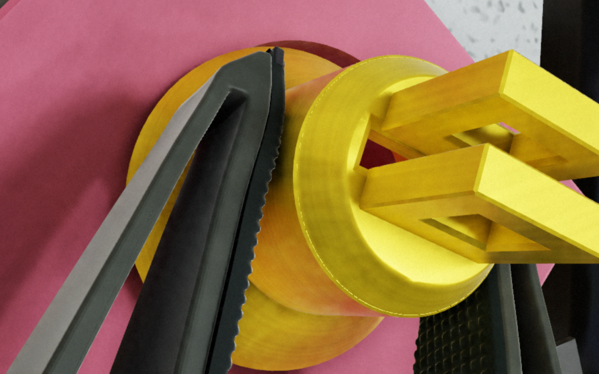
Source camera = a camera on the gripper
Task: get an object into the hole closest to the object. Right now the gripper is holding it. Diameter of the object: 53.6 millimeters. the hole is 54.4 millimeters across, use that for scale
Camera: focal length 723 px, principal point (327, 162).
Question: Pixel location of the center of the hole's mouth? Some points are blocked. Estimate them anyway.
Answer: (302, 196)
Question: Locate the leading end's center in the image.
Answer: (287, 204)
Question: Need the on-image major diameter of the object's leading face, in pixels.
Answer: 324 px
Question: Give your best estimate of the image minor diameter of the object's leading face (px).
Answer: 292 px
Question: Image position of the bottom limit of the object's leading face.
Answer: (273, 370)
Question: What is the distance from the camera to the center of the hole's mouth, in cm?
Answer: 12.7 cm
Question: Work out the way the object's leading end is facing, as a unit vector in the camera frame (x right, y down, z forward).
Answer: [-0.48, 0.12, 0.87]
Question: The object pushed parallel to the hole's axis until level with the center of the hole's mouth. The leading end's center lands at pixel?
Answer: (275, 202)
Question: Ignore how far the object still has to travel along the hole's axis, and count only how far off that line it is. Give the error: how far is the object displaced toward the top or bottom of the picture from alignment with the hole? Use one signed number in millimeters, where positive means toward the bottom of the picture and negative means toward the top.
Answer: +1.8 mm
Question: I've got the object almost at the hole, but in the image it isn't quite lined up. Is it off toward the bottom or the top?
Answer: bottom
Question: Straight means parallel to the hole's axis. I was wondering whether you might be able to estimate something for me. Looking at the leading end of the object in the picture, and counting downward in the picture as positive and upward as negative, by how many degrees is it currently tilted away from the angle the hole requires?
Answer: +7.9°
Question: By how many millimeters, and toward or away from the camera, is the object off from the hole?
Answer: 5.0 mm toward the camera.
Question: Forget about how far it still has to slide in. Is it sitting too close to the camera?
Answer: Yes
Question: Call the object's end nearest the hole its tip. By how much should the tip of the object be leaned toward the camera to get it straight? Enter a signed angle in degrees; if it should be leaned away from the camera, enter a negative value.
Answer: 1.9°
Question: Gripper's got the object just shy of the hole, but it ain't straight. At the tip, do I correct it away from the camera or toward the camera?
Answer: Toward
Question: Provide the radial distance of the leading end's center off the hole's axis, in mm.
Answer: 5.3 mm
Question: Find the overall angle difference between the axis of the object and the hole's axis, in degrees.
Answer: 8.2°
